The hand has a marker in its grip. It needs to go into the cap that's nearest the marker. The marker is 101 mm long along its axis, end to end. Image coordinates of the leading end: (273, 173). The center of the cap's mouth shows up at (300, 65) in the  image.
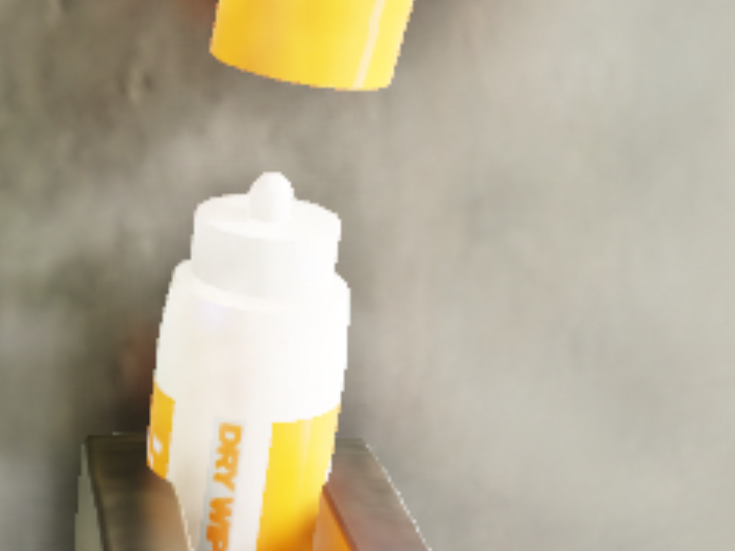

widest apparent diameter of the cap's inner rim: 165 px
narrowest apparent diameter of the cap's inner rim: 31 px
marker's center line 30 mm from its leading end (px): (234, 479)
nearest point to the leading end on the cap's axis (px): (276, 172)
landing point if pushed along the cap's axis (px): (297, 65)
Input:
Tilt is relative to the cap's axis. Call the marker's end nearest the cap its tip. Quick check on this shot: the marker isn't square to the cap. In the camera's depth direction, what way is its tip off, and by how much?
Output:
Toward the camera, 2°
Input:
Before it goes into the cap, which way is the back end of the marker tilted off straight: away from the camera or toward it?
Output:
The back end is tilted 2° away from the camera.
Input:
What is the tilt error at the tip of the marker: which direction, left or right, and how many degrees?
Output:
Left, 5°
